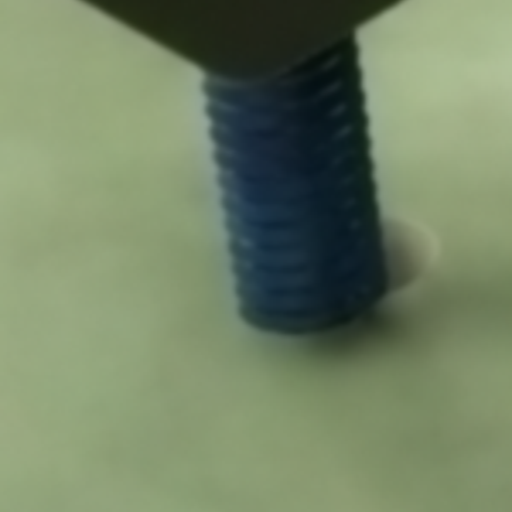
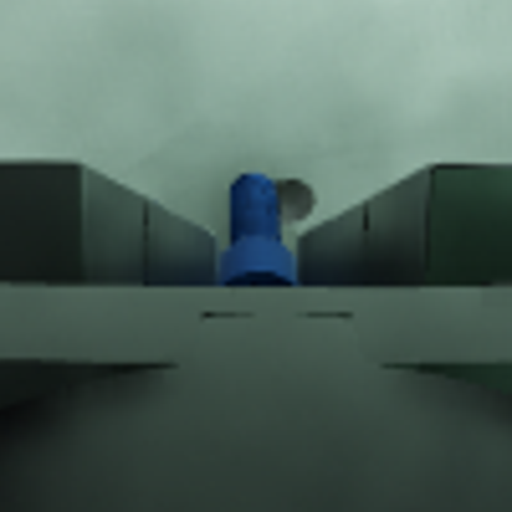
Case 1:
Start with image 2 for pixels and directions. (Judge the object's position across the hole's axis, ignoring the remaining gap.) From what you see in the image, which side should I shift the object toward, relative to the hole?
The right
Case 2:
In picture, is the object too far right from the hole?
No
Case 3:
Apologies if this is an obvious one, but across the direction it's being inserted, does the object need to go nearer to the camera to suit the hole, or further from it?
further
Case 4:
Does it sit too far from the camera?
No.
